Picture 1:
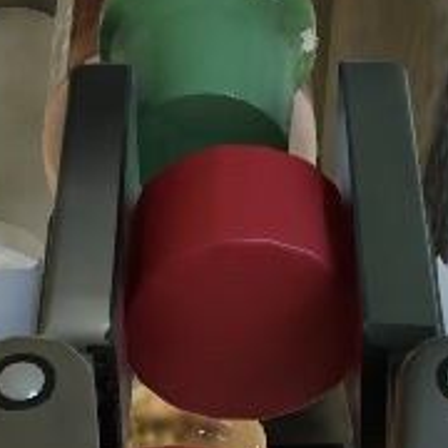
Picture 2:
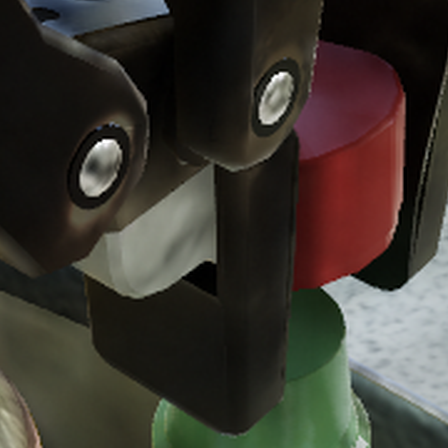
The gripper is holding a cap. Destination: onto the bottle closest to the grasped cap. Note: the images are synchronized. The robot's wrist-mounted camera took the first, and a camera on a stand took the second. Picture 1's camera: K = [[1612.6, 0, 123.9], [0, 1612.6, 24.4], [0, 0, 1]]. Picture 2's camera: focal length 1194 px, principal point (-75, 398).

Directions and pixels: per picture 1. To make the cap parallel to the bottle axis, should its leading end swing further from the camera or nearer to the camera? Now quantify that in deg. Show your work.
Leading end at (238, 234)
10 mm back along its center line: (241, 302)
If it were straight, that would be at (240, 309)
The difference has a component of 6.5 px nearer to the camera
At about 6.97 px/mm, that's 6.5 / 6.97 = 0.9 mm
Its back end leans asin(0.9 / 10) = 5° that way, so its leading end points further from the camera
Final answer: Nearer, 5°
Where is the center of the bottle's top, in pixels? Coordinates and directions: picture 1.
(206, 154)
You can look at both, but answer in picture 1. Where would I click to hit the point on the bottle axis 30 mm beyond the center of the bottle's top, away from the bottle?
(206, 375)
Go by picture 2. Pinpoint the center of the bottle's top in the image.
(261, 324)
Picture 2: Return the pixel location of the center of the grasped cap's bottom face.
(279, 220)
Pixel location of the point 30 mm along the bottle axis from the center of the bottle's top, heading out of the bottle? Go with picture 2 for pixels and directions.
(267, 94)
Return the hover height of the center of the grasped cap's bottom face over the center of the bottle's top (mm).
12.4 mm
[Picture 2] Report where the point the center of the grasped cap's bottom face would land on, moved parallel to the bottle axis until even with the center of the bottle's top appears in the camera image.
(276, 306)
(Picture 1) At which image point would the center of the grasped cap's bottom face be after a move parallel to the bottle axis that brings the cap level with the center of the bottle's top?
(236, 150)
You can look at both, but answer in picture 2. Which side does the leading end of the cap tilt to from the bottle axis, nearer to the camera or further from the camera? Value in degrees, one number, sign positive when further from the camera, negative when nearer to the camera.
-3
